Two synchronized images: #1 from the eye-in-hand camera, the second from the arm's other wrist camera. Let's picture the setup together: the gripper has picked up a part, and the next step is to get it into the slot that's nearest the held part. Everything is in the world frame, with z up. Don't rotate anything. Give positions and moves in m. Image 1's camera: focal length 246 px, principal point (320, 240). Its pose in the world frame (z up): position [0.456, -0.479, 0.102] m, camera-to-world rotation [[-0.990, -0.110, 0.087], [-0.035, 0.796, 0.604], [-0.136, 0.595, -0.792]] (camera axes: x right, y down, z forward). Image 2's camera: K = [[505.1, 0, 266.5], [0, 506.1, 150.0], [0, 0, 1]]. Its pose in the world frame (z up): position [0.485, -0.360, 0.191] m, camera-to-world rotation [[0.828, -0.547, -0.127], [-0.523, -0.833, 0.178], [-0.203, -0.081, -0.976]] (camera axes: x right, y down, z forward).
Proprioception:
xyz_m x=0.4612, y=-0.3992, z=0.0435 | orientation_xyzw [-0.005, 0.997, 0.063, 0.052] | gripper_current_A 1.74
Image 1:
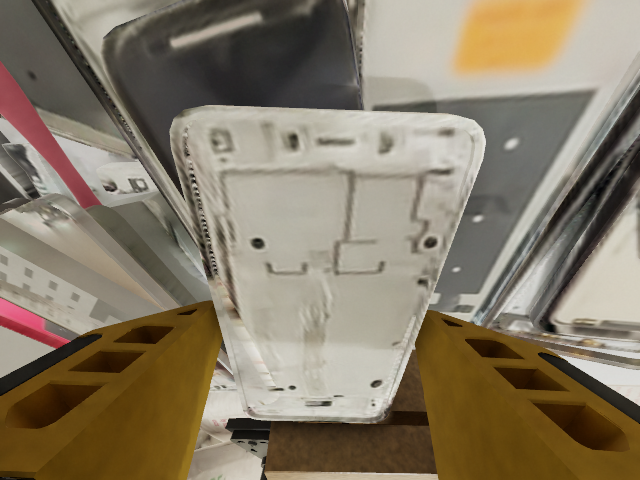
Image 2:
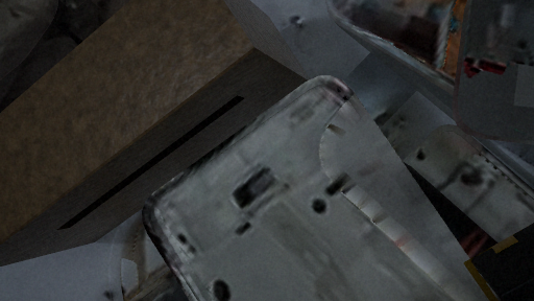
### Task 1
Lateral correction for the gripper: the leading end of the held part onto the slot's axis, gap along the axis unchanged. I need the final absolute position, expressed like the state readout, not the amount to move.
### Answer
x=0.4340, y=-0.3992, z=0.0372
